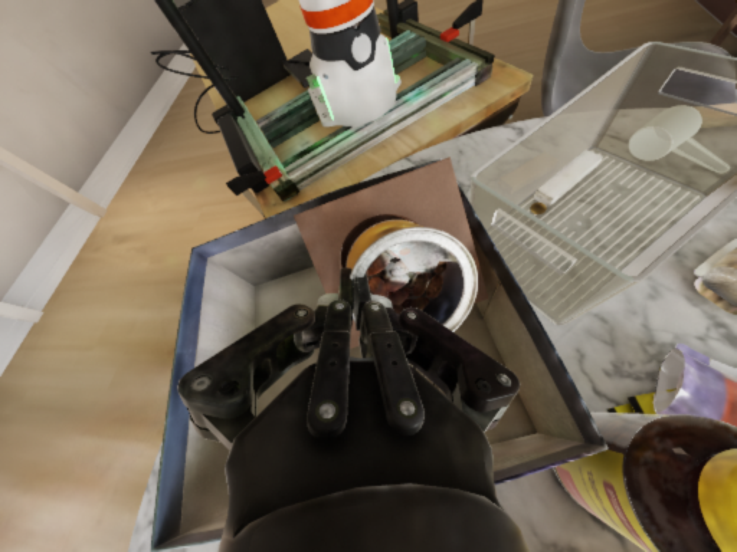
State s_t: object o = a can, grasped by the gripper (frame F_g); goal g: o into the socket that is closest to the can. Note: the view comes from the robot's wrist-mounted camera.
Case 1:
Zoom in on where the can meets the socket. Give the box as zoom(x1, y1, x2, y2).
zoom(310, 170, 520, 380)
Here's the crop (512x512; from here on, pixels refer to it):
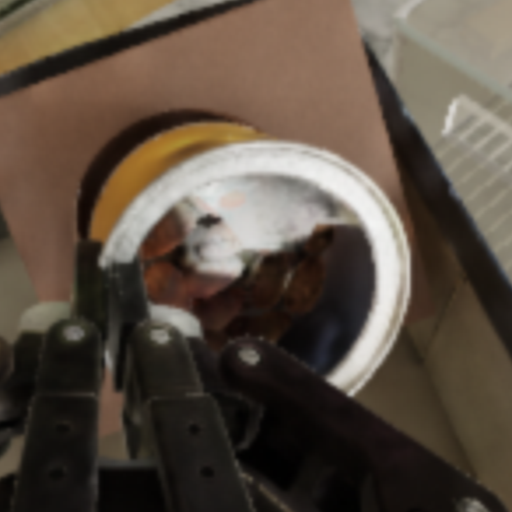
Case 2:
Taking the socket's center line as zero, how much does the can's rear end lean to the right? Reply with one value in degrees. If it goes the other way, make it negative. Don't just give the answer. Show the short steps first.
Leading end at [207, 240]
50 mm back along its center line: [249, 290]
If it were straight, that would be at [234, 273]
The difference has a component of 15.2 px to the right
At about 3.52 px/mm, that's 15.2 / 3.52 = 4.3 mm
Its rear end leans asin(4.3 / 50) = 5° that way, so its leading end points to the left
=> 5
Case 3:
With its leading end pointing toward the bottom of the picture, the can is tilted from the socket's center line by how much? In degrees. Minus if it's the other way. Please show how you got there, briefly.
Leading end at [207, 240]
50 mm back along its center line: [249, 290]
If it were straight, that would be at [234, 273]
The difference has a component of 18.4 px toward the bottom of the picture
At about 3.45 px/mm, that's 18.4 / 3.45 = 5.3 mm
Its rear end leans asin(5.3 / 50) = 6° that way, so its leading end points toward the top of the picture
=> -6
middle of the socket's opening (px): [191, 227]
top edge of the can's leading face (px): [213, 120]
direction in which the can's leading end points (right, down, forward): [-0.14, -0.31, 0.94]
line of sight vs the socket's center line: 12 degrees
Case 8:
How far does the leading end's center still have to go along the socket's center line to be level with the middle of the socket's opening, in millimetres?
Hard to tell when looking along the axis: about 1 to 25 mm. A look from the side would settle it.
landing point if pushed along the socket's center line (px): [204, 237]
